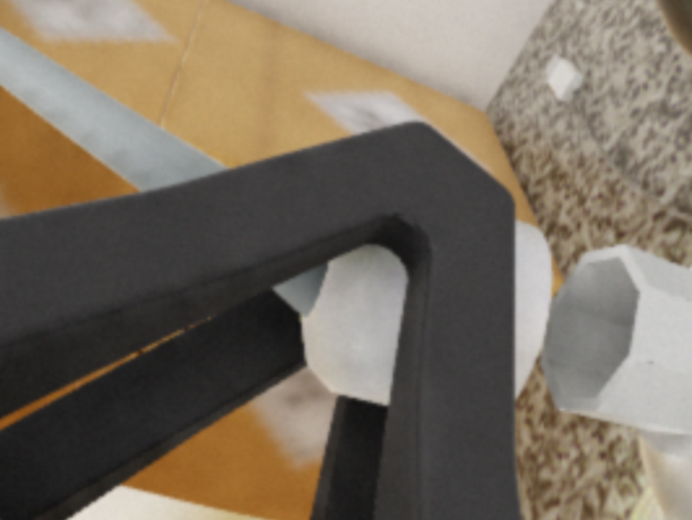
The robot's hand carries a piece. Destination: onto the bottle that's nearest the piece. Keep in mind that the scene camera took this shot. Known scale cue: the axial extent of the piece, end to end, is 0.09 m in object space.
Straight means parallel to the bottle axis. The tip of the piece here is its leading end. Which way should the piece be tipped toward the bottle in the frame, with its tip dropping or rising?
dropping

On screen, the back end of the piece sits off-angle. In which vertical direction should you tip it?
Up

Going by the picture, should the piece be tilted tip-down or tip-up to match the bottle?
tip-down

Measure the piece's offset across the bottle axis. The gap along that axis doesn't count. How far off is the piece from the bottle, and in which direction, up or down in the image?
3 mm down

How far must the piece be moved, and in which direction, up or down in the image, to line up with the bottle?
3 mm up

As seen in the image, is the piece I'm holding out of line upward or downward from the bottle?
downward

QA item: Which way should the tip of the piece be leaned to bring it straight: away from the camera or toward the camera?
The tip should be leaned 3.7° away from the camera.

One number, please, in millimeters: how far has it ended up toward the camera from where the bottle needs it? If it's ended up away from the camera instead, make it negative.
-12 mm

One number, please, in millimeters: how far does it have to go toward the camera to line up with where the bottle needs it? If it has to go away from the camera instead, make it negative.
+12 mm

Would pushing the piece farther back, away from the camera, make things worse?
Yes
